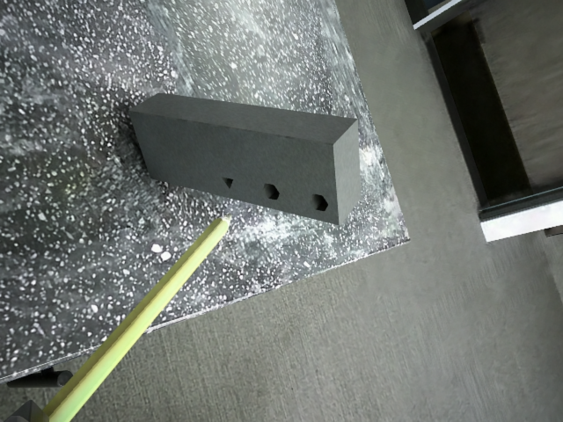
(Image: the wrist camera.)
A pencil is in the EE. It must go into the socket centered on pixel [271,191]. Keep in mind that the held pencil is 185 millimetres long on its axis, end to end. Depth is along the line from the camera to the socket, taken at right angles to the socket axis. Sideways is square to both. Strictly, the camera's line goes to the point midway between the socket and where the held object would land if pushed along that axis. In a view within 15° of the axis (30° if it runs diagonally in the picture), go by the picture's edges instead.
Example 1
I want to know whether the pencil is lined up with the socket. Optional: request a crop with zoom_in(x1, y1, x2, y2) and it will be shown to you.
zoom_in(180, 130, 320, 270)
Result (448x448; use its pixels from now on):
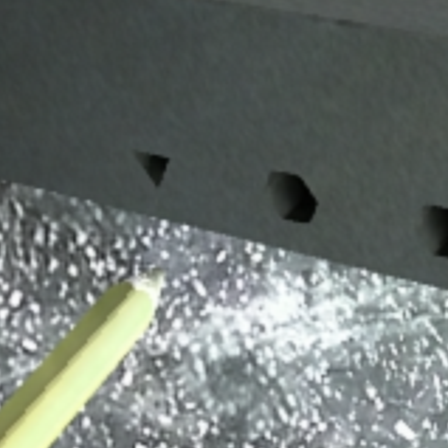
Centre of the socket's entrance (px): (290, 197)
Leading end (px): (159, 272)
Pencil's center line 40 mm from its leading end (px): (36, 413)
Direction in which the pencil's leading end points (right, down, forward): [0.32, -0.46, 0.83]
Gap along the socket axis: 22.3 mm
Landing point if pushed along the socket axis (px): (238, 195)

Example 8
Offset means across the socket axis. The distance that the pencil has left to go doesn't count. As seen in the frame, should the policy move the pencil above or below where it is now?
Below

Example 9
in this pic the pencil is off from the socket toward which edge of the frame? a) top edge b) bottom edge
a

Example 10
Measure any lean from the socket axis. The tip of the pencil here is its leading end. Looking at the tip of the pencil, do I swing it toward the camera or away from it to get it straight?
Toward

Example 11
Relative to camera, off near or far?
Far
